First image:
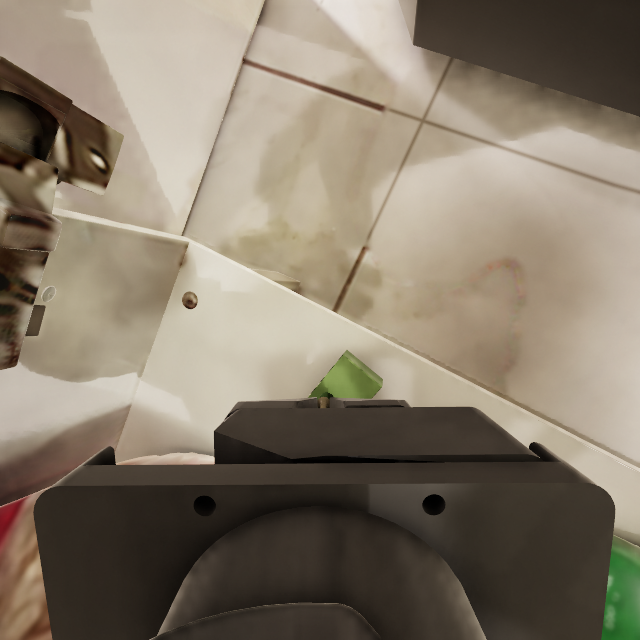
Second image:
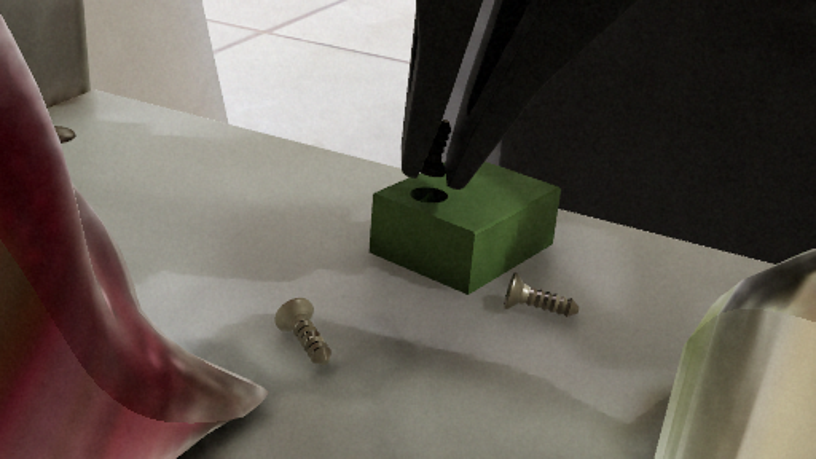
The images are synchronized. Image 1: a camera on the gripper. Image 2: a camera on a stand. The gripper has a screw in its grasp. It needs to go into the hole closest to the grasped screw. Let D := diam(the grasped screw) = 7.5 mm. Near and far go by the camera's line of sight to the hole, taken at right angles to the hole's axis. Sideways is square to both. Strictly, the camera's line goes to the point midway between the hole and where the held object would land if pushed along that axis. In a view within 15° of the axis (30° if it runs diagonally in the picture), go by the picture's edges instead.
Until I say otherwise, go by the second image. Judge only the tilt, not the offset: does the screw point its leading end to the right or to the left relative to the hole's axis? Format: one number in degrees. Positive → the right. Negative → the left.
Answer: -13
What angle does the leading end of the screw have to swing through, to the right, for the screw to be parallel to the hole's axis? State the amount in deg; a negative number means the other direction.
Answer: 13
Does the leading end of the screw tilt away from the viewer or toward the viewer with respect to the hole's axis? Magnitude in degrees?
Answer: 4° away
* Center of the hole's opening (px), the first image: (326, 399)
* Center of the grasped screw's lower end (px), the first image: (323, 403)
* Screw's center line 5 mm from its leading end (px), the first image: (323, 407)
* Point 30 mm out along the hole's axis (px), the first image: (313, 423)
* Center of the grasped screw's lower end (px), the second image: (428, 169)
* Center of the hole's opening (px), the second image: (429, 194)
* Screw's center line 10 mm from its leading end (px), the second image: (443, 129)
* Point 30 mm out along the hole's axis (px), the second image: (441, 63)
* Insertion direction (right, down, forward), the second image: [-0.07, 0.90, 0.43]
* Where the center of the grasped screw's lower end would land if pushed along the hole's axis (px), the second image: (426, 194)
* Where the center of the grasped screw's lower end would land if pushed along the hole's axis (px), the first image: (326, 399)
